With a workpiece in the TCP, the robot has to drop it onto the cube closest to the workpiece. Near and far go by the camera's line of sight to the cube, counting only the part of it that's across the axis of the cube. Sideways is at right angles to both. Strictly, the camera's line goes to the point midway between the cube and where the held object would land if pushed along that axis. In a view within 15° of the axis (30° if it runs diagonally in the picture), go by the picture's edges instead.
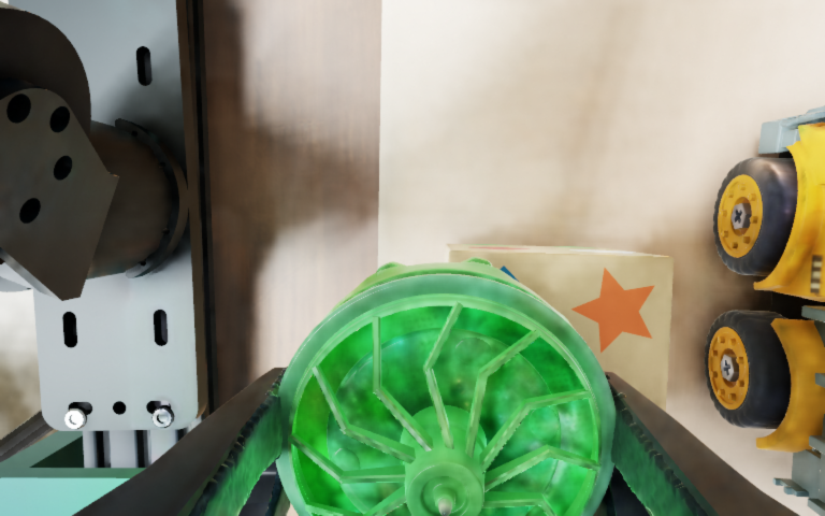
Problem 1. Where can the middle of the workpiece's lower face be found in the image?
(441, 383)
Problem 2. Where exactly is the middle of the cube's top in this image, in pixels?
(556, 365)
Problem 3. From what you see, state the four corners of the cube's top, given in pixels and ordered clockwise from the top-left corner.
(447, 249), (677, 256), (665, 479), (440, 470)
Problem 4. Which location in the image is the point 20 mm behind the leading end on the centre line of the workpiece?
(442, 439)
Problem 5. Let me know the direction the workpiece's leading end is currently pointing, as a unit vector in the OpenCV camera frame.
[0.04, -0.21, 0.98]
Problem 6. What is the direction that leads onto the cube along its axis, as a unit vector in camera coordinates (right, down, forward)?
[0.04, -0.06, 1.00]
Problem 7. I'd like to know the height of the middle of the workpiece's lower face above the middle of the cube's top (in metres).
0.0213 m
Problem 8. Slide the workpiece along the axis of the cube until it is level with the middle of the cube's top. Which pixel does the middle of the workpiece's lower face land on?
(439, 356)
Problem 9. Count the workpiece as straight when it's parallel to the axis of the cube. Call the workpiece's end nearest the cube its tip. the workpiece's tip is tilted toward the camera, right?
yes
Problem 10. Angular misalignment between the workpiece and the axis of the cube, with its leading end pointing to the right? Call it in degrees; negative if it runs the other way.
3.4
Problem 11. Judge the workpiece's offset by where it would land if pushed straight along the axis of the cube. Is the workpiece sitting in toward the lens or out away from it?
in
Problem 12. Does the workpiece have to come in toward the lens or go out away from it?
out
